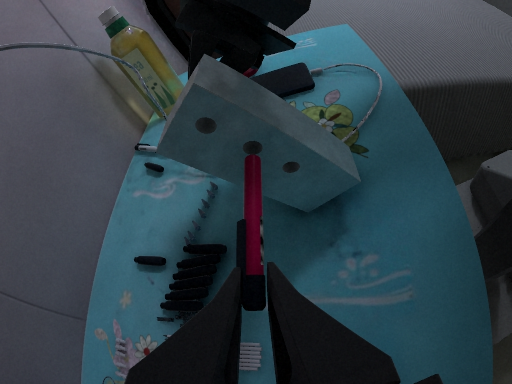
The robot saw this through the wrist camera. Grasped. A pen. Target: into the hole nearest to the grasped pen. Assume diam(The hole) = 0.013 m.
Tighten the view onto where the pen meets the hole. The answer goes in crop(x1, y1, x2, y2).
crop(180, 80, 310, 210)
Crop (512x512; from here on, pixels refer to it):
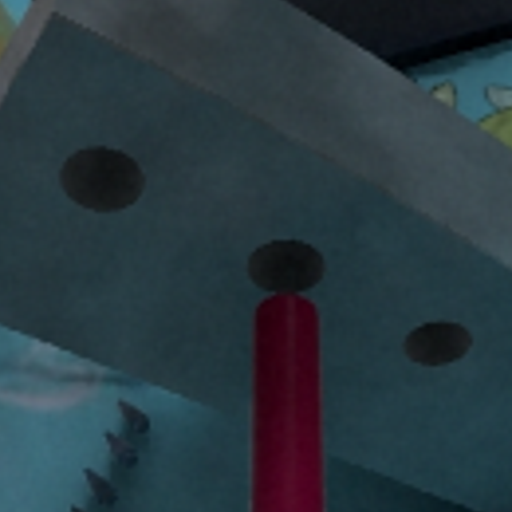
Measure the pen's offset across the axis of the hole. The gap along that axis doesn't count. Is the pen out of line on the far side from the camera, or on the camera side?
On the camera side, 3.9 mm.
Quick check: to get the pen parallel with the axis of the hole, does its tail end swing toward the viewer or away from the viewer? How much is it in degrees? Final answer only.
7° toward
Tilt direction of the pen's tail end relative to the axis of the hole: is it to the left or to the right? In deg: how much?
0°
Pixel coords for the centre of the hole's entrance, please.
[286, 267]
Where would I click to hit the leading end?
[285, 311]
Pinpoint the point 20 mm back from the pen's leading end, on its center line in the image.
[286, 429]
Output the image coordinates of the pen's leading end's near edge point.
[285, 291]
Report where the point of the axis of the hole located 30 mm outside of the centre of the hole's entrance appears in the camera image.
[288, 418]
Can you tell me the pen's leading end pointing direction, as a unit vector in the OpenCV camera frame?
[-0.01, -0.89, 0.45]
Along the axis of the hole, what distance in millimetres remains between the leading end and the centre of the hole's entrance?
13.0 mm
